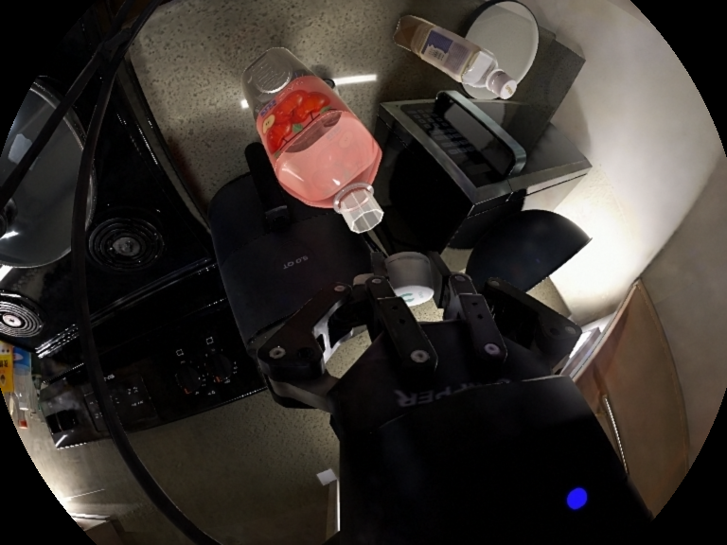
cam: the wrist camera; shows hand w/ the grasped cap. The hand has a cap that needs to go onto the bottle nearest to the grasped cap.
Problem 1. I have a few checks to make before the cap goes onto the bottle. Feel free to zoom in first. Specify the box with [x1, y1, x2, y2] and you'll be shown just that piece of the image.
[330, 200, 470, 340]
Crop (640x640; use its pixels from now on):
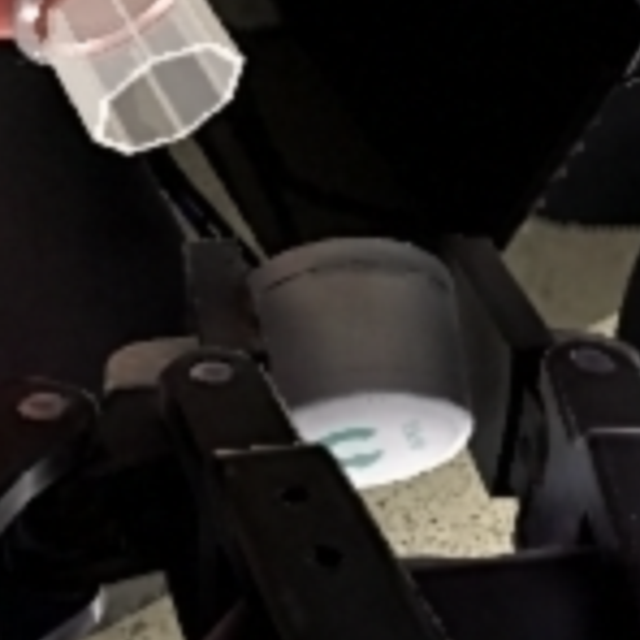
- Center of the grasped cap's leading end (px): (343,298)
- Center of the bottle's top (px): (169,100)
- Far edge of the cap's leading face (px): (361,350)
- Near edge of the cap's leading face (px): (322,237)
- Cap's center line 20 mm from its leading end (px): (360,425)
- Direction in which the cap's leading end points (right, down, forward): [-0.04, -0.86, 0.51]
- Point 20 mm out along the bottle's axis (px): (230,201)
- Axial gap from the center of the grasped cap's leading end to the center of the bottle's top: 41 mm
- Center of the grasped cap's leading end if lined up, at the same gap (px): (300,320)
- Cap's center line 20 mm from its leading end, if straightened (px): (414,418)
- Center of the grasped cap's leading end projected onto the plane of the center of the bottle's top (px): (208,80)
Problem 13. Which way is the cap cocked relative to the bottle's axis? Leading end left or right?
Right
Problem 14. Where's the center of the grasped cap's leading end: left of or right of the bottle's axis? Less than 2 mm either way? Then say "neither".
Right
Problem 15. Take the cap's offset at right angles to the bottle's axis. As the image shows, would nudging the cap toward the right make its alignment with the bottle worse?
Yes
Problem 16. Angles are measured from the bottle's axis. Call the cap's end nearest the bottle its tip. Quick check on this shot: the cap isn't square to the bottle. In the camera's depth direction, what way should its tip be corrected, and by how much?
Toward the camera, 16°
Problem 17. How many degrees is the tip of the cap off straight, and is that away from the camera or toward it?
16°, away from the camera
